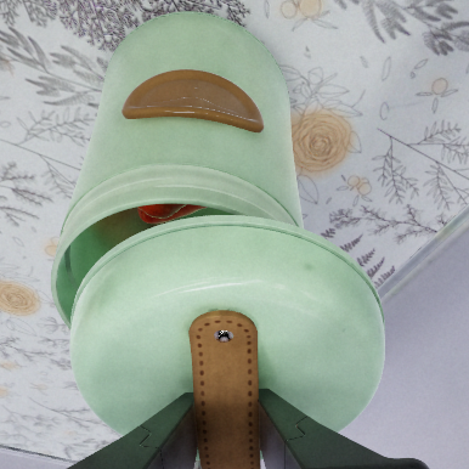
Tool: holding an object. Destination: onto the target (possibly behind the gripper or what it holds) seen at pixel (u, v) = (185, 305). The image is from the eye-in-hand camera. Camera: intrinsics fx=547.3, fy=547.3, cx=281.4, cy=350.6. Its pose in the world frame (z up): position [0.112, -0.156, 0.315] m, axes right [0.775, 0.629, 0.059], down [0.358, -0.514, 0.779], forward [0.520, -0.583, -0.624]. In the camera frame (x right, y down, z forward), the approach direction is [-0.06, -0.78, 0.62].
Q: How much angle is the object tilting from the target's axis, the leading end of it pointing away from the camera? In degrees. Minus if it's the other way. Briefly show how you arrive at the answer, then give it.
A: If it were straight, the object would be seen about 50° from end-on
It's seen about 49° from end-on
Its rear end leans 50 - 49 = 1° closer to the camera, so its leading end points farther from the camera
Final answer: 1

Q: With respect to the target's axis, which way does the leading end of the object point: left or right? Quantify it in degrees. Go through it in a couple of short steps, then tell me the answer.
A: Leading end at [231, 340]
30 mm back along its center line: [231, 407]
If it were straight, that would be at [231, 408]
The difference has a component of 0.6 px left
At about 2.98 px/mm, that's 0.6 / 2.98 = 0.2 mm
Its rear end leans asin(0.2 / 30) = 0° that way
Final answer: 0 deg

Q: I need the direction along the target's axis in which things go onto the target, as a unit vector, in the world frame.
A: [0.00, 0.00, -1.00]

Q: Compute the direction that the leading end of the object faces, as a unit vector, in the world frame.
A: [0.02, -0.01, -1.00]

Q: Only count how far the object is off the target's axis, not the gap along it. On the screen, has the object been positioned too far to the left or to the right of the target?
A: It has been positioned too far to the right.

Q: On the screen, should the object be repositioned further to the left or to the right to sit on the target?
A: It should be repositioned further to the left.

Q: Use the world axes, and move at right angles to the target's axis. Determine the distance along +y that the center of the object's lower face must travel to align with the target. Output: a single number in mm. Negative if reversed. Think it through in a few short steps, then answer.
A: Move right ≈ -18.4 mm, along [0.85, 0.52, 0.00]
Move farther from the camera ≈ 10.7 mm, along [0.52, -0.85, 0.00]
y: -18.4 × 0.52 + 10.7 × -0.85 = -18.7 mm
Final answer: -18.7

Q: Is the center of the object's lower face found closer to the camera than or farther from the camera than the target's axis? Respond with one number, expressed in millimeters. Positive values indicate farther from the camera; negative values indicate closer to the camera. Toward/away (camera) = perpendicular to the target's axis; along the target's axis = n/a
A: -10.7

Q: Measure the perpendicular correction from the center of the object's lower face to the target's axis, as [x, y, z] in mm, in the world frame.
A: [-10.1, -18.7, 0.0]
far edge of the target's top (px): [186, 379]
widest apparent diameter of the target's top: 261 px
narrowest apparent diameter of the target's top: 180 px
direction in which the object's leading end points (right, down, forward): [-0.05, -0.77, 0.64]

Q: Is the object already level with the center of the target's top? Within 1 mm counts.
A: no
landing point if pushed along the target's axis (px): [231, 289]
